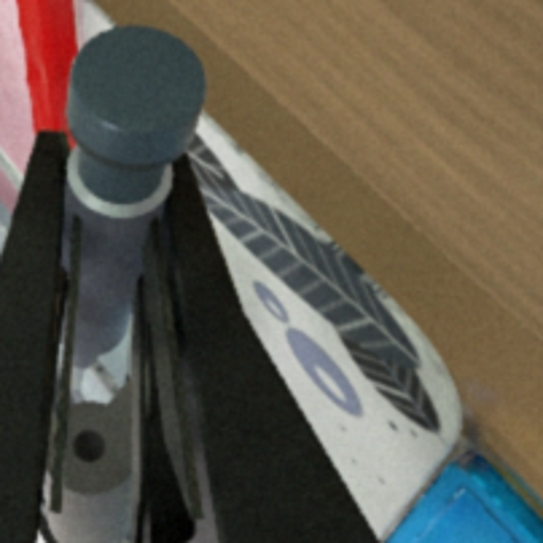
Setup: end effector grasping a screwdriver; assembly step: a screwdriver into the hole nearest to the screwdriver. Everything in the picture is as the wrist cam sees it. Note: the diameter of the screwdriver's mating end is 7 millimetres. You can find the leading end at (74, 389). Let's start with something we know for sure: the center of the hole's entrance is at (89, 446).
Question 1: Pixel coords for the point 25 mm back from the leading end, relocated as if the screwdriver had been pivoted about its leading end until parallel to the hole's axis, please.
(72, 330)

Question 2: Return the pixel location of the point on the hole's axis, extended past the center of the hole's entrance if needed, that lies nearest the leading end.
(88, 381)

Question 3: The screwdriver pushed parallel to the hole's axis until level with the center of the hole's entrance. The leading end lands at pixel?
(76, 453)

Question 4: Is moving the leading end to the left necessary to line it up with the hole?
no

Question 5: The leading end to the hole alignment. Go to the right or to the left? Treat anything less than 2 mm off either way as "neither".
right

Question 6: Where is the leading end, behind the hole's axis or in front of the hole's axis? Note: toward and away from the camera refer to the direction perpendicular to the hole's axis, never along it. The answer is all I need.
in front

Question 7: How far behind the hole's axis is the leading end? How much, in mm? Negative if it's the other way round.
-2

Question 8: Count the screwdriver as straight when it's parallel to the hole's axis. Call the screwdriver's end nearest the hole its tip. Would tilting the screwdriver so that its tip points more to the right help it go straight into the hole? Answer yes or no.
yes

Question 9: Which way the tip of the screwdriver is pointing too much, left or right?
It points too much to the left.

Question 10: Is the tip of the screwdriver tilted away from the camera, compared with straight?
Yes

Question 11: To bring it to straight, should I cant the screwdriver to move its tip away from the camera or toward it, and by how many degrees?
Tip toward the camera, 7°

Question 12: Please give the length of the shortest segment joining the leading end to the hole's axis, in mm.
3
